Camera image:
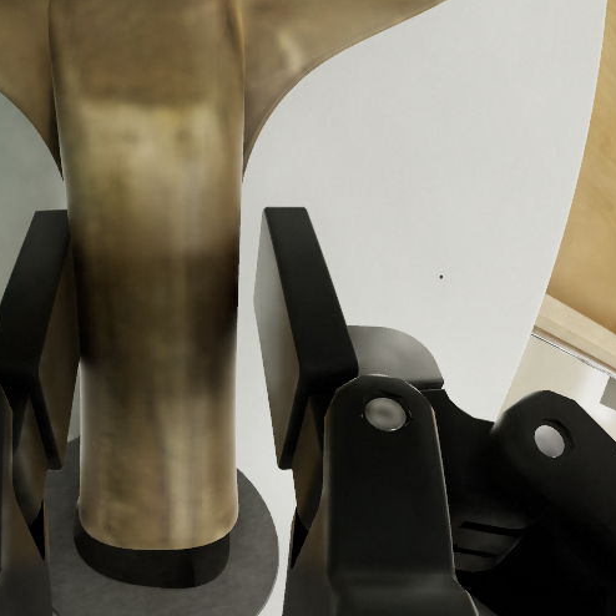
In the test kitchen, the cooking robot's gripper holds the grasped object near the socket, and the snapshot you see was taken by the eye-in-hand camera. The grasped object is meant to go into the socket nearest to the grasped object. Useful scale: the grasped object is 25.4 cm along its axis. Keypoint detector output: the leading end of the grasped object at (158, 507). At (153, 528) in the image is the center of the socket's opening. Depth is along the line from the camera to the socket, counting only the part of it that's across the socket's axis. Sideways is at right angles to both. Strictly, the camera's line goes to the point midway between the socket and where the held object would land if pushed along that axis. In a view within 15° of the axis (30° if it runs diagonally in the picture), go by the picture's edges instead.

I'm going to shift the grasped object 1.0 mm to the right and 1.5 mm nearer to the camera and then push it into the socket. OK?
Not yet. Swing the grasped object's back end 17 deg to the right and 5 deg nearer to the camera, pivoting on its leading end. Then make that move, and slide it straight in.
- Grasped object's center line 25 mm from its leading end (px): (157, 416)
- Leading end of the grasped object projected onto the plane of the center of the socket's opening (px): (152, 521)
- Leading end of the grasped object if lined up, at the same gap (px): (160, 514)
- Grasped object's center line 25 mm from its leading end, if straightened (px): (192, 436)
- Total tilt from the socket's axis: 18 deg
